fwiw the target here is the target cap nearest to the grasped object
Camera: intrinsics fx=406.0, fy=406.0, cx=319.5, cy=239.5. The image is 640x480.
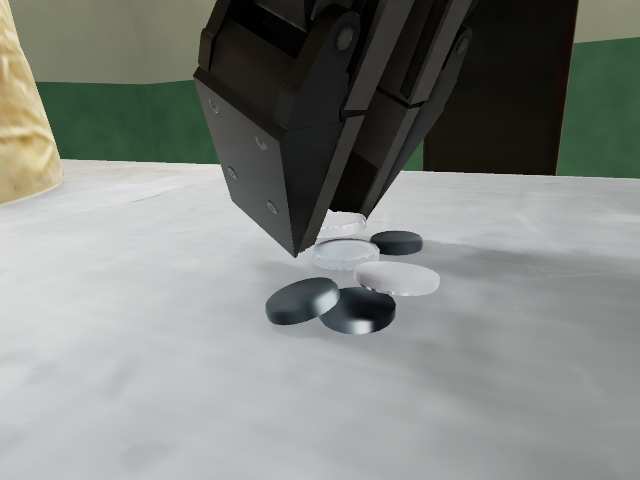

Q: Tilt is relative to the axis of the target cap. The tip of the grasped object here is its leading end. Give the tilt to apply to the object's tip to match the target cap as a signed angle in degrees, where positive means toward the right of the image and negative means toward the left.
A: -2°
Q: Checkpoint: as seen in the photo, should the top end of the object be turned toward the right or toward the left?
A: right
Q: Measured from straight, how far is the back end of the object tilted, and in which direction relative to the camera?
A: 3°, away from the camera
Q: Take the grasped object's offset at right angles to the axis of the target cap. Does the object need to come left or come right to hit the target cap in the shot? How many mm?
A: Right, 3.5 mm
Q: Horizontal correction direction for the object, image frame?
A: right
